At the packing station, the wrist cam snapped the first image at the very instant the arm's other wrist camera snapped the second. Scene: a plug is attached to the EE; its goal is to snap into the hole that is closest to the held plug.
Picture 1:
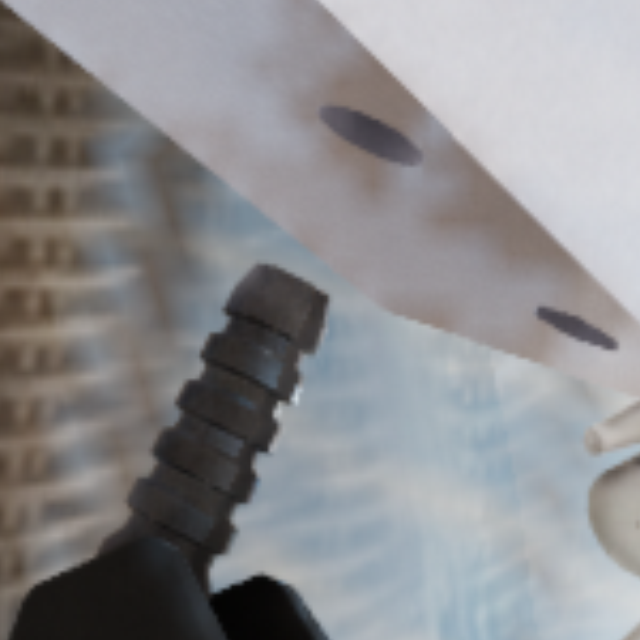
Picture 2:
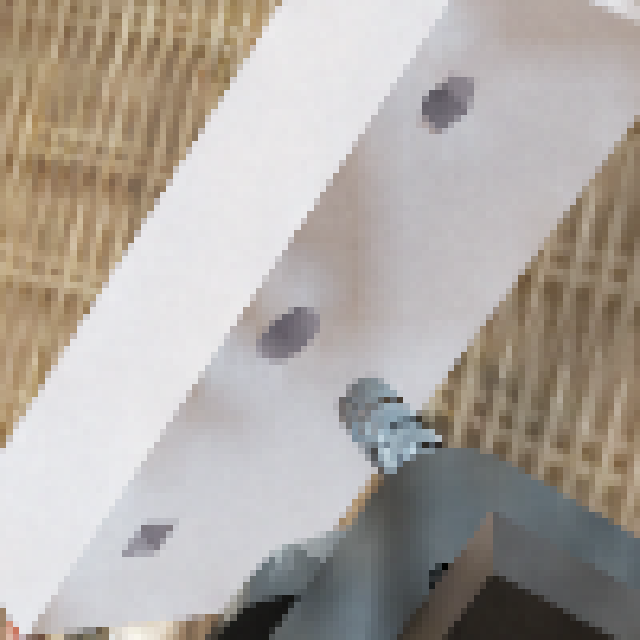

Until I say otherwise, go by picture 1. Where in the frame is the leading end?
(293, 279)
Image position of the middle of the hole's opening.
(370, 135)
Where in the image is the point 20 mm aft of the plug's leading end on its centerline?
(194, 489)
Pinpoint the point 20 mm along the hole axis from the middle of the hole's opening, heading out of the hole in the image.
(263, 334)
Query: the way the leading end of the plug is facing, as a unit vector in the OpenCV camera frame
[0.46, -0.86, 0.21]
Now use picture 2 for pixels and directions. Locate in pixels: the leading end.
(357, 394)
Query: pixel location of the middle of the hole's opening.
(288, 335)
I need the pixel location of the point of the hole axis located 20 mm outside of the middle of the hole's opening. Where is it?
(368, 431)
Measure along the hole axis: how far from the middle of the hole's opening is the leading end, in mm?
14.2 mm
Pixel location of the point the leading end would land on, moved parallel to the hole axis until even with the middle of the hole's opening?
(301, 327)
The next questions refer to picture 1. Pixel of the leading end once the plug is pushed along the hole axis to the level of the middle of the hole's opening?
(367, 141)
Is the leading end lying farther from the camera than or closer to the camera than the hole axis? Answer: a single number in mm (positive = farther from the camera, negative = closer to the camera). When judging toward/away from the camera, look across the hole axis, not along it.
+2.1
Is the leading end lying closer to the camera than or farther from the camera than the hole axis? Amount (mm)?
Farther, 2.1 mm
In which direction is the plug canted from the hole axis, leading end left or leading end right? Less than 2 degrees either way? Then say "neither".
Left
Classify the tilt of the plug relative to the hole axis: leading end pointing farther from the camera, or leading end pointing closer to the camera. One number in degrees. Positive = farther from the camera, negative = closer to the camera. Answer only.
+1
